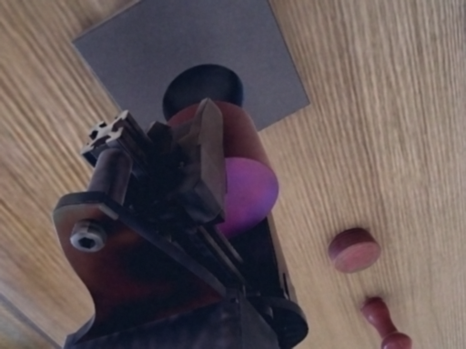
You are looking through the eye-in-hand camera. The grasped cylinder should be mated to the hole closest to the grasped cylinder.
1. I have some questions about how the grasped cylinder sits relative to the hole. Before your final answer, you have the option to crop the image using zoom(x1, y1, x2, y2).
zoom(80, 0, 300, 220)
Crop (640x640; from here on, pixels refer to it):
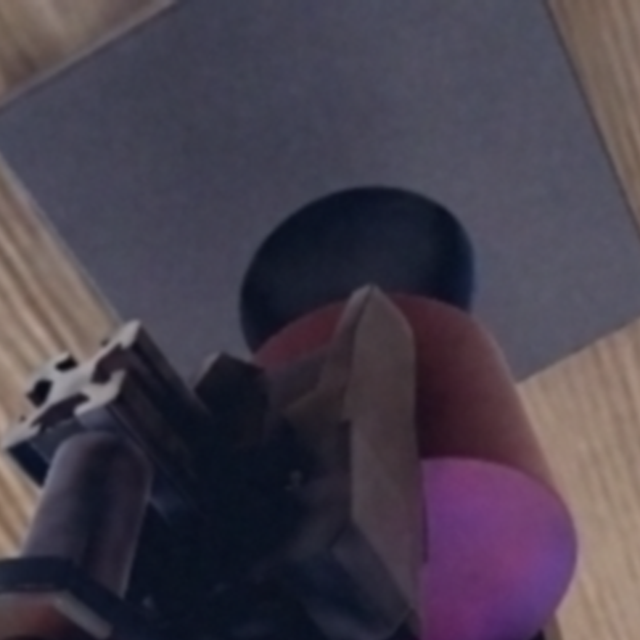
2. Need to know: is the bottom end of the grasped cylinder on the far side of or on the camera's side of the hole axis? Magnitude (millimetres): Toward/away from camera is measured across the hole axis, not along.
3.7 mm to the camera's side
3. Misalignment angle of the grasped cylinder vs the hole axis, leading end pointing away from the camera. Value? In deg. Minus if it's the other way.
-6
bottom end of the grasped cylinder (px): (365, 410)
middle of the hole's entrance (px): (360, 297)
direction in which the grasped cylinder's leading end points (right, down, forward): [-0.18, -0.58, 0.79]
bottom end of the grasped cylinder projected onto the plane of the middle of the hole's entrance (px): (335, 283)
